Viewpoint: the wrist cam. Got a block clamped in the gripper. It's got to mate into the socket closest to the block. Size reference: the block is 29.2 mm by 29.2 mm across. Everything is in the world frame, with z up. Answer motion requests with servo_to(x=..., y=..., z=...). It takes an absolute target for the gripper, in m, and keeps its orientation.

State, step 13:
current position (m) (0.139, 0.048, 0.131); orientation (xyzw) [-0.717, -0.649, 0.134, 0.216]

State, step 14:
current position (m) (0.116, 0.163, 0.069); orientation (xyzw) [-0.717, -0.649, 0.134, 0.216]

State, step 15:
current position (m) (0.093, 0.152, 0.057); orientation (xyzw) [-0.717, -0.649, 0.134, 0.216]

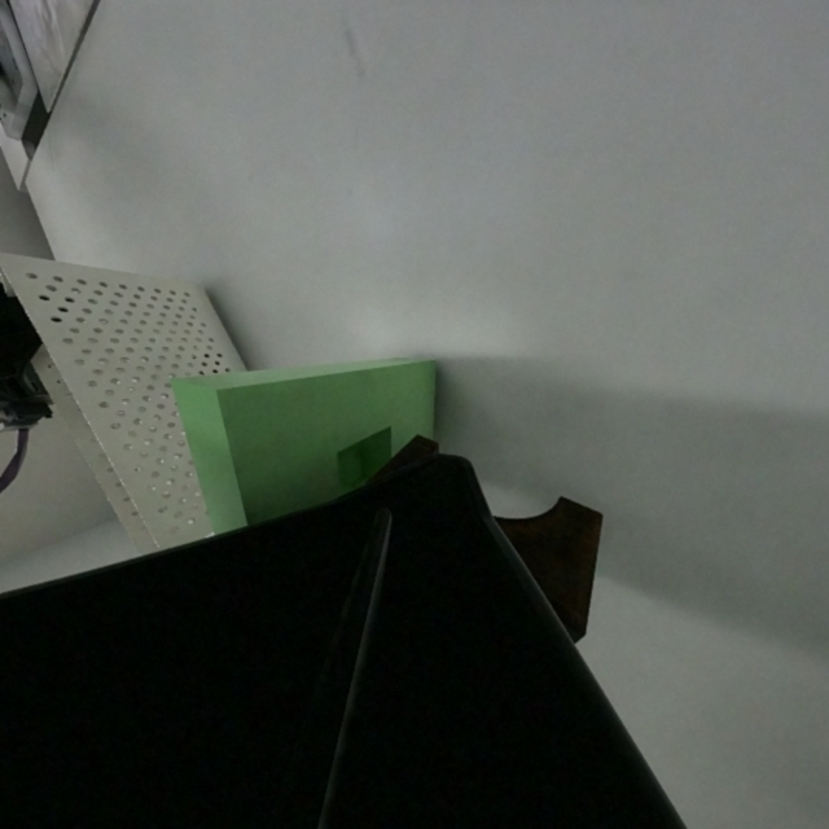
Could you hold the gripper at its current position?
servo_to(x=0.093, y=0.152, z=0.057)
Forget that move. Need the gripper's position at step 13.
(0.139, 0.048, 0.131)
